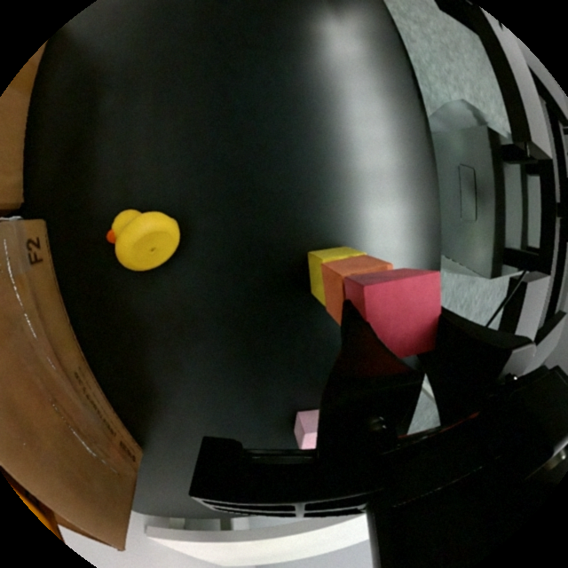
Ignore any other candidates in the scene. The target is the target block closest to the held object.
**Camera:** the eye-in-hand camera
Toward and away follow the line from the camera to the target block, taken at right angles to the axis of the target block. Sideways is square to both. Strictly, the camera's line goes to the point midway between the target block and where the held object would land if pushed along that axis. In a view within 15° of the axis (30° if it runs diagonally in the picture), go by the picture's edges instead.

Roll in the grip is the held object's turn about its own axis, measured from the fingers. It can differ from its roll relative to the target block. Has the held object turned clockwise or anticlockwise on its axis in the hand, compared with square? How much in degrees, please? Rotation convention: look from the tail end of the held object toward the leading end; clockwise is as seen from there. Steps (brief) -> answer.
Across its leading end, its midline runs from (375, 271) to (379, 332)
Square in the fingers, that would run from (378, 271) to (376, 332)
So it's rolled about 5° anticlockwise
So: anticlockwise, 5°
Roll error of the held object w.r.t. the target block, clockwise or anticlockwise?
clockwise
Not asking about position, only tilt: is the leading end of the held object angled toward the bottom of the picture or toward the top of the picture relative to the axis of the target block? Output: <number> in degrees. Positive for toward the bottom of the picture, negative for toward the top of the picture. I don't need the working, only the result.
1
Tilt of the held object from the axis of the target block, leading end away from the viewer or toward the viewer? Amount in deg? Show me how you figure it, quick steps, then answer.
If it were straight, the held object would be seen about 39° from end-on
It's seen about 24° from end-on
Its tail end leans 39 - 24 = 15° toward the viewer, so its leading end points away from the viewer
So: away, 15°
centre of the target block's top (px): (370, 298)
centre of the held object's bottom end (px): (378, 303)
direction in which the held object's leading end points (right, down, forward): [0.03, -0.13, 0.99]
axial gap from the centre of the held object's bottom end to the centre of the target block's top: 7.4 mm
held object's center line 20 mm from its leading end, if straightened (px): (399, 317)
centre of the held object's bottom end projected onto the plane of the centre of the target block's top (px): (371, 298)
